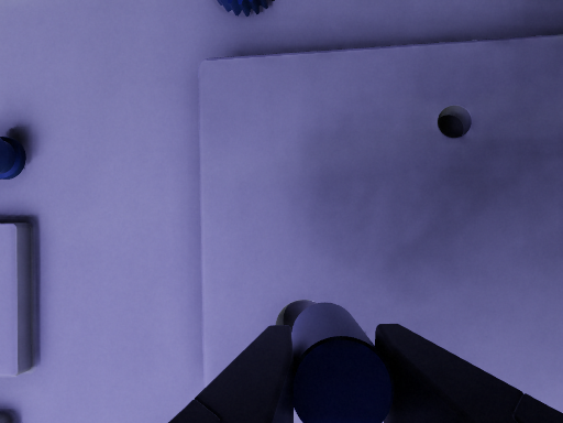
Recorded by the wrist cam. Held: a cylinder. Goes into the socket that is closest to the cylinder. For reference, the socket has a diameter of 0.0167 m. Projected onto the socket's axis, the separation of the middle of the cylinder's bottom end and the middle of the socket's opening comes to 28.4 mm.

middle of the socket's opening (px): (304, 329)
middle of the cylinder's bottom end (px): (325, 335)
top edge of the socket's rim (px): (304, 299)
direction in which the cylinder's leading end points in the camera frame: [0.02, 0.05, 1.00]
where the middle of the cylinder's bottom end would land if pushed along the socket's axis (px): (333, 316)
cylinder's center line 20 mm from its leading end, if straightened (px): (316, 354)
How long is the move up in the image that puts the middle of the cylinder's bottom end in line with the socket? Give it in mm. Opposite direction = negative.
-3.8
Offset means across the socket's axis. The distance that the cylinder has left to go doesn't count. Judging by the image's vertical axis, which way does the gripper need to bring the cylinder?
Down
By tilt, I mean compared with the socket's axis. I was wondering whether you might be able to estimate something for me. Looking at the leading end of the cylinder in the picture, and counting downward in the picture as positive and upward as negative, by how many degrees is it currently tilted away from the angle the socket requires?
+2°
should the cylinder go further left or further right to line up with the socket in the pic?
further left
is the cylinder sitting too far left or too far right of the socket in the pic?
too far right
